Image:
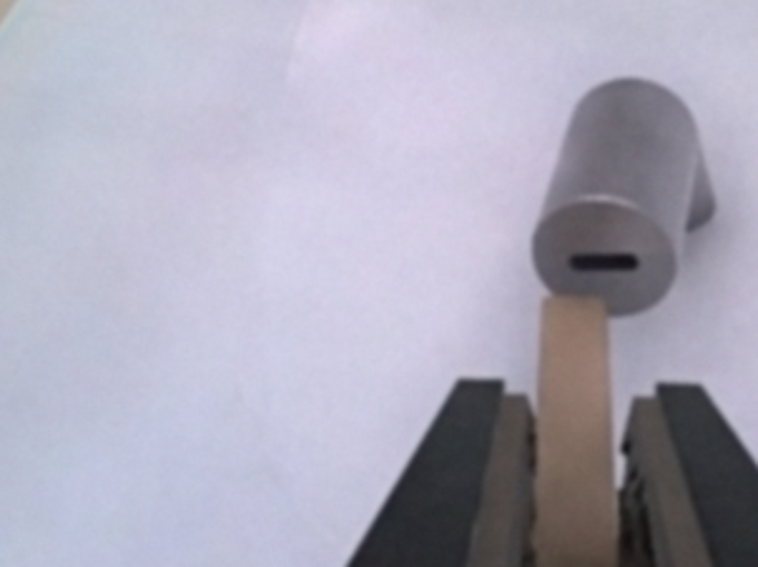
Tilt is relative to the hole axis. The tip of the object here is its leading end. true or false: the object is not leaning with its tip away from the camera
false
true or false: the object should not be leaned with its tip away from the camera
true
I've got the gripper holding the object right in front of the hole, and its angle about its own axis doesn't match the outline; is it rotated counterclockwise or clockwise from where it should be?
It's rotated 12° clockwise from where it should be.
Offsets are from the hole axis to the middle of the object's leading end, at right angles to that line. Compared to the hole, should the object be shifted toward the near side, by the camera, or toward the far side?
Toward the near side, 4 mm.
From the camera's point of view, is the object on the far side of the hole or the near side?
The far side
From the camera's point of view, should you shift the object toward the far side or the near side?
The near side
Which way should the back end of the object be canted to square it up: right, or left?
It should be canted left.
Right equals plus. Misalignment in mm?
-2 mm
